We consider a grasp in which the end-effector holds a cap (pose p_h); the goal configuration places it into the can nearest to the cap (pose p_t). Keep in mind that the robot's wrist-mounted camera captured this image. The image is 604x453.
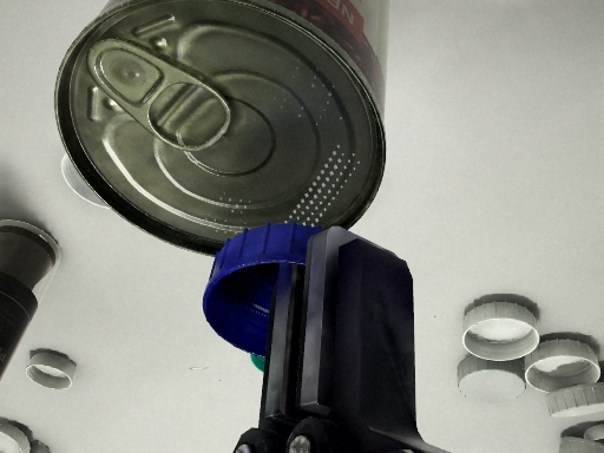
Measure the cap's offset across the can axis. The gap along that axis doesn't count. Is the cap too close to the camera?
No.
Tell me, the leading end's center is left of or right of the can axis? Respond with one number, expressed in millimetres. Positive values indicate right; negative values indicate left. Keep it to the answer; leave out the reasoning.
23.9
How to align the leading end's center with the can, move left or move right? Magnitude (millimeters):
left, 23.9 mm
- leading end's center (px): (294, 276)
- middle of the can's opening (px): (218, 151)
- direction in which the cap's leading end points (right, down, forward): [0.09, -0.73, 0.68]
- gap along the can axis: 12.4 mm
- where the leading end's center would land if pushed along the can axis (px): (300, 238)
